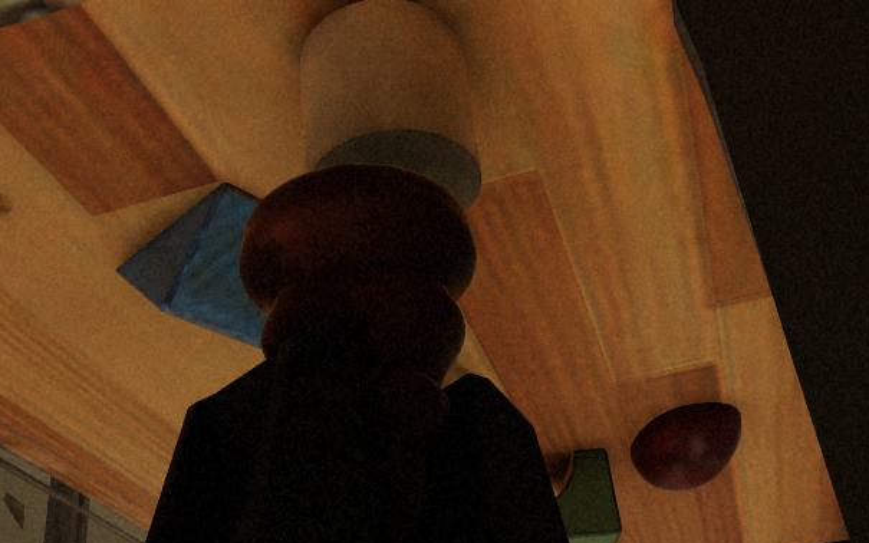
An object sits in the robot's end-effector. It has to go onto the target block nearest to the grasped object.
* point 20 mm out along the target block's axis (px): (405,294)
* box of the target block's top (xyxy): [306, 131, 482, 242]
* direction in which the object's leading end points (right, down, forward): [-0.10, -0.83, 0.54]

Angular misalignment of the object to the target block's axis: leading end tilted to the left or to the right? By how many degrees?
0°

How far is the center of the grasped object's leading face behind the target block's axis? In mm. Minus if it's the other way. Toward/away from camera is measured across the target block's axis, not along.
-11
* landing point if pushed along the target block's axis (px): (350,150)
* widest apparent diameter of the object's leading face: 207 px
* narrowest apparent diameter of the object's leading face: 124 px

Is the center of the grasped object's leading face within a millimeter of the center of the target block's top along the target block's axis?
no
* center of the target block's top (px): (394,190)
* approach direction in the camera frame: [-0.10, -0.83, 0.54]
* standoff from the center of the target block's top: 14 mm
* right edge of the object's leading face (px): (458,213)
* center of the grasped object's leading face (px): (355,222)
